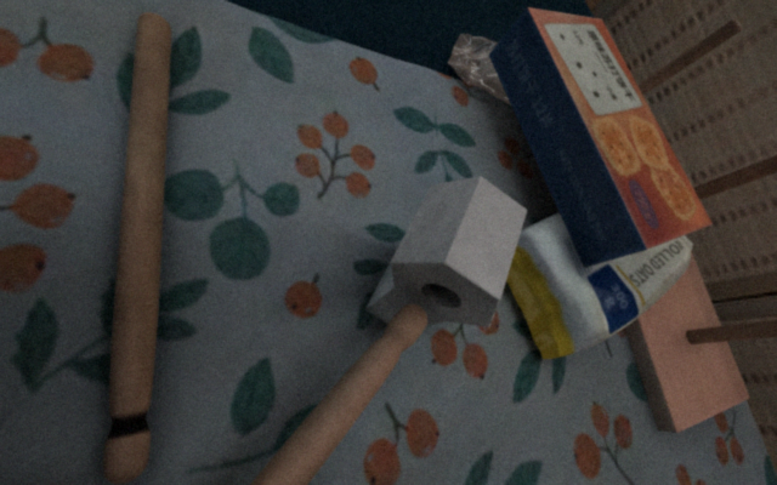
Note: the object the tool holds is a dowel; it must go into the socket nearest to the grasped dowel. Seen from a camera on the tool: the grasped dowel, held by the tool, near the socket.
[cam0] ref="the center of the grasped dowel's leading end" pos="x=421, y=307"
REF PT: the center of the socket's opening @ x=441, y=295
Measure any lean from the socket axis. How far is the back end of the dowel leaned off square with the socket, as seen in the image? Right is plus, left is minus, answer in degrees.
-14°
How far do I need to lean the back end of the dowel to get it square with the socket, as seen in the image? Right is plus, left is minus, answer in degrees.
14°
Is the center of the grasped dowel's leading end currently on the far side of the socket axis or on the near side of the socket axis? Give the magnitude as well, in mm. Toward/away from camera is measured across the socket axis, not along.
12.4 mm to the far side
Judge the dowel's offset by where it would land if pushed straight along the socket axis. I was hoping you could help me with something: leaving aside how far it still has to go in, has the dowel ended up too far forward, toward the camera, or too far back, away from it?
back
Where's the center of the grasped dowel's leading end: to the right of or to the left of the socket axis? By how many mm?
6.3 mm left
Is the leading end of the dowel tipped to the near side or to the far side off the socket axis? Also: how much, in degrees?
2° to the near side
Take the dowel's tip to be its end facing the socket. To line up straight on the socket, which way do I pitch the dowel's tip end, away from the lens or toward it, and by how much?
Away from the lens, 2°
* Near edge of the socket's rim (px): x=445, y=286
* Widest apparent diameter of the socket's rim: 43 px
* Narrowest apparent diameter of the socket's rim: 19 px
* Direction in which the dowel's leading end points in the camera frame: [0.63, -0.65, 0.42]
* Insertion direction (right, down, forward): [0.41, -0.75, 0.51]
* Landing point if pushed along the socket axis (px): x=424, y=301
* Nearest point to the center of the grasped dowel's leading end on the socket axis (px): x=438, y=303
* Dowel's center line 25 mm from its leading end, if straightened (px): x=400, y=355
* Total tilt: 15°
